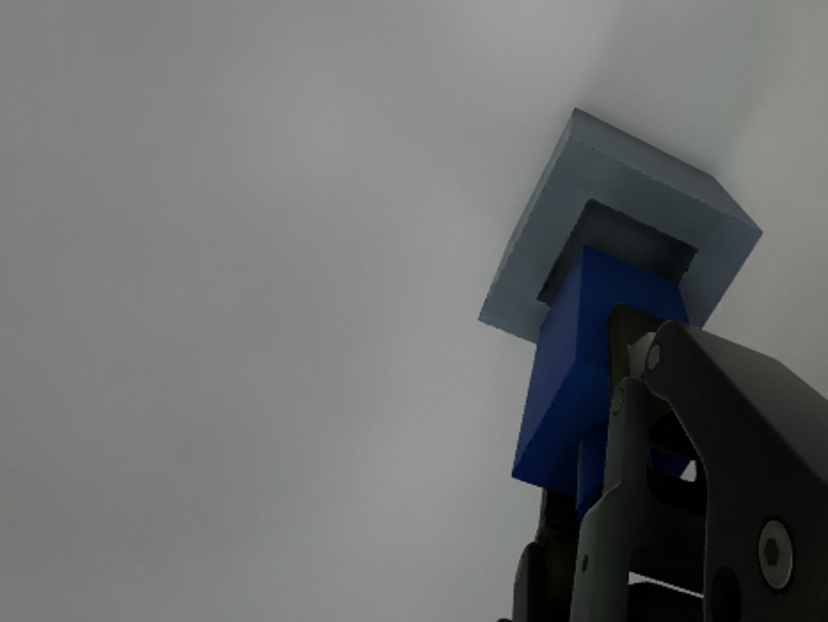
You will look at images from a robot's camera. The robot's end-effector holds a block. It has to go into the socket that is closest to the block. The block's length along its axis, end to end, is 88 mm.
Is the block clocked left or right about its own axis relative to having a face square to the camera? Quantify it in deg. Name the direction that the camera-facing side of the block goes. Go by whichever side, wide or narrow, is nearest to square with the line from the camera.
right, 28.2°
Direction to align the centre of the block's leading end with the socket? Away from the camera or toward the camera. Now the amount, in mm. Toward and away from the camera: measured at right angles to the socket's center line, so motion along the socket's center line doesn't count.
toward, 14.2 mm
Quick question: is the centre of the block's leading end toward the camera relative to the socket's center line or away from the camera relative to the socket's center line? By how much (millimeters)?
away, 14.2 mm
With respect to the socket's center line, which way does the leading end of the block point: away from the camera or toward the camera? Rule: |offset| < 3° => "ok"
ok
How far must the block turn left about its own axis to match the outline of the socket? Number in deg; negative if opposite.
-1.0
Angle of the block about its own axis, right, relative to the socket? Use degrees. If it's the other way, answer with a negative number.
-1.0
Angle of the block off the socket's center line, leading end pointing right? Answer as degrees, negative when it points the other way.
+1.0
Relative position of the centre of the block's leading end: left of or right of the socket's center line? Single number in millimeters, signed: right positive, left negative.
-4.7
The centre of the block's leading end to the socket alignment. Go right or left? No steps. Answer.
right
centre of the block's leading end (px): (608, 306)
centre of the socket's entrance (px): (616, 275)
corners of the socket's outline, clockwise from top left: (589, 198), (699, 249), (641, 345), (535, 300)
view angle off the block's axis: 32.8°
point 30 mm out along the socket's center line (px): (621, 316)
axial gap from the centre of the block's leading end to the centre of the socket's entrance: 0.7 mm
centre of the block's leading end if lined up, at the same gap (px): (616, 275)
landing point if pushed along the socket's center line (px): (608, 305)
